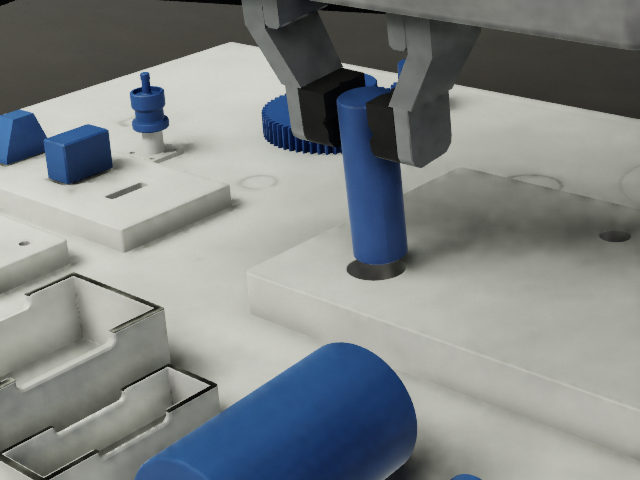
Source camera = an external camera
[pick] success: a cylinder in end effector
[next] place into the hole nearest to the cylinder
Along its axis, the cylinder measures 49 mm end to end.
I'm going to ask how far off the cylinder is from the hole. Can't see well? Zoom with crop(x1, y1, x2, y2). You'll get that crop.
crop(230, 40, 540, 350)
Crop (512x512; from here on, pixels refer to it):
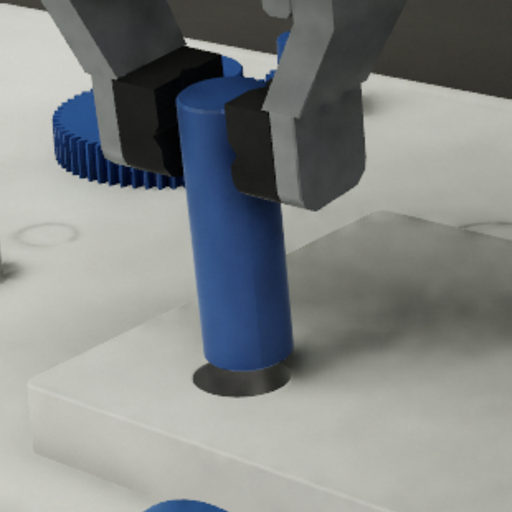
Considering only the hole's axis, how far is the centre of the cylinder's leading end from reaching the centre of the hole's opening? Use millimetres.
4 mm
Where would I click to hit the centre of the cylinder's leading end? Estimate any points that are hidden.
x=248, y=350
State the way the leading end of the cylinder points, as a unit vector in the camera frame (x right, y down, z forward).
[0.11, 0.88, 0.46]
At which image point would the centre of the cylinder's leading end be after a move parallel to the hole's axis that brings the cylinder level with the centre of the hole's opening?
x=249, y=369
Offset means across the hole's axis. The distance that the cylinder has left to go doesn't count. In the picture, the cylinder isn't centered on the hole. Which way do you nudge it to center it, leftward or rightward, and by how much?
Leftward, 1 mm
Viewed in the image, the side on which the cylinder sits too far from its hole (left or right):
Right
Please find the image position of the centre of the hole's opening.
x=241, y=375
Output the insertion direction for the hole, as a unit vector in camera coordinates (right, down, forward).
[0.06, 0.92, 0.40]
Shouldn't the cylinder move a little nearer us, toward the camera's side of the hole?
Yes
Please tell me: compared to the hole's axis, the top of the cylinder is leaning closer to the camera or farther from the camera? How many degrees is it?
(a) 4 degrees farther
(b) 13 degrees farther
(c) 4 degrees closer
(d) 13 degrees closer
c
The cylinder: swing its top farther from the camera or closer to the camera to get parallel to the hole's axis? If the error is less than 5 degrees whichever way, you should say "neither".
neither
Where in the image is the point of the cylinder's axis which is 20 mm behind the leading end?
x=238, y=249
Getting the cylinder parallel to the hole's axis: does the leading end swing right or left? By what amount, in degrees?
3 degrees left
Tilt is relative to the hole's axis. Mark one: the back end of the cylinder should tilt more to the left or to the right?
right
